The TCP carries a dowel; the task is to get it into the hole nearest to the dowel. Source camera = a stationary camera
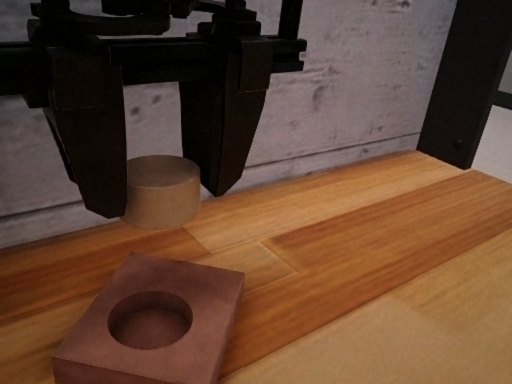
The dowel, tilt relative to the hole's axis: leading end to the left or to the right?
Right
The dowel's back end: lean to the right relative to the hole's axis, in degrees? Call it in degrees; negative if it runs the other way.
-2.9
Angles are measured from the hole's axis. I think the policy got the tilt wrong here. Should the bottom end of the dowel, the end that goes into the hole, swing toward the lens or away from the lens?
away
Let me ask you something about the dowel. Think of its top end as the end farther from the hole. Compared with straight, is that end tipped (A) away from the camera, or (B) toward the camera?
A
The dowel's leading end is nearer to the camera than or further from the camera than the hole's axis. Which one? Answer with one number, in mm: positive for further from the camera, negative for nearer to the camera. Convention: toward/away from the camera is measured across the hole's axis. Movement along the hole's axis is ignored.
+16
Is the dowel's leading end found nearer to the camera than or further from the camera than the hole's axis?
Further
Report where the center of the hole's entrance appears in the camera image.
[151, 317]
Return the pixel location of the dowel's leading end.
[159, 209]
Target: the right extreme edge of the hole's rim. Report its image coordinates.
[192, 315]
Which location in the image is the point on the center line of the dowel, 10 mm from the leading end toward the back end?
[158, 182]
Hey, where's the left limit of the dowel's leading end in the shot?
[117, 211]
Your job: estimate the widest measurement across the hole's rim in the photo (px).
86 px
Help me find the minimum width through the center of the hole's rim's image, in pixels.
58 px
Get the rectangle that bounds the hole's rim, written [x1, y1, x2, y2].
[107, 290, 192, 349]
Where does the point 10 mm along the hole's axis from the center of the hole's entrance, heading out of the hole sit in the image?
[150, 294]
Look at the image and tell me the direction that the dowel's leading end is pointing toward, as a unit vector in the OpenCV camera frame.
[-0.04, 0.90, 0.43]
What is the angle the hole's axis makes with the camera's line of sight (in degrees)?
47.4°
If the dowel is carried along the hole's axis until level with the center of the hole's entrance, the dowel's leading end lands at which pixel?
[159, 286]
